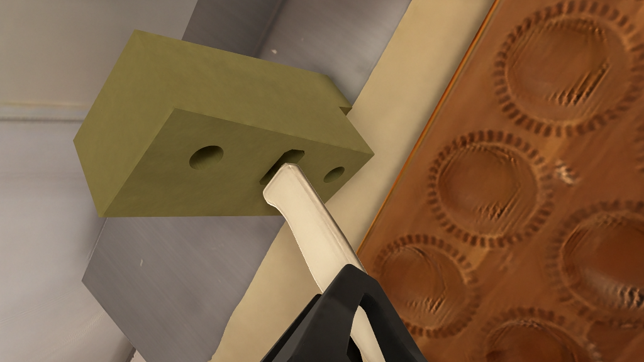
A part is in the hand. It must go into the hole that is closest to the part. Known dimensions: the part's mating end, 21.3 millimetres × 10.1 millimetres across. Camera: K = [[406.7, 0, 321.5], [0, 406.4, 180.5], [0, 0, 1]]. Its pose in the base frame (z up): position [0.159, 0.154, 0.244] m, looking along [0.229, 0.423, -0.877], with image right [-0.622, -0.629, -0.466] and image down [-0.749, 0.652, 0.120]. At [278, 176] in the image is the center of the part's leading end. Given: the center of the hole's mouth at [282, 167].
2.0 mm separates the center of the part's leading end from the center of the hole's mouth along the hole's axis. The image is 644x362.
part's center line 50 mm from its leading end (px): [332, 267]
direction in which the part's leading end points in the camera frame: [-0.47, -0.71, 0.52]
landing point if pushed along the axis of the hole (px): [276, 173]
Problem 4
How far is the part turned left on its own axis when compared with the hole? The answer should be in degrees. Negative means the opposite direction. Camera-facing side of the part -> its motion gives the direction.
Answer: 2.5
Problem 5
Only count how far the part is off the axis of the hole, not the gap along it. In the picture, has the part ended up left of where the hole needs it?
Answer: Yes
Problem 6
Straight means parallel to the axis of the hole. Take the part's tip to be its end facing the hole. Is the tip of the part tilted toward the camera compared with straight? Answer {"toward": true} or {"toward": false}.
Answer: {"toward": false}
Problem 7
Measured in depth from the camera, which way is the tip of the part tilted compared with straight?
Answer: Away from the camera
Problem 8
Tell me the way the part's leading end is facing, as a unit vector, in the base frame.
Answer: [0.95, 0.05, -0.32]
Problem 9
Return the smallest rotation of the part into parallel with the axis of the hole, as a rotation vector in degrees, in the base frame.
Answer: [-1, -6, -3]
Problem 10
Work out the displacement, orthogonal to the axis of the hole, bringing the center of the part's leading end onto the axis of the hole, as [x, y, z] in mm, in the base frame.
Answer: [-0.1, -3.9, -0.3]
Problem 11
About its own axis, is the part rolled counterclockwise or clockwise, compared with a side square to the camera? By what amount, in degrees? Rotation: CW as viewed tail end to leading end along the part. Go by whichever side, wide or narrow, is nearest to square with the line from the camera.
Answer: counterclockwise, 35.4°
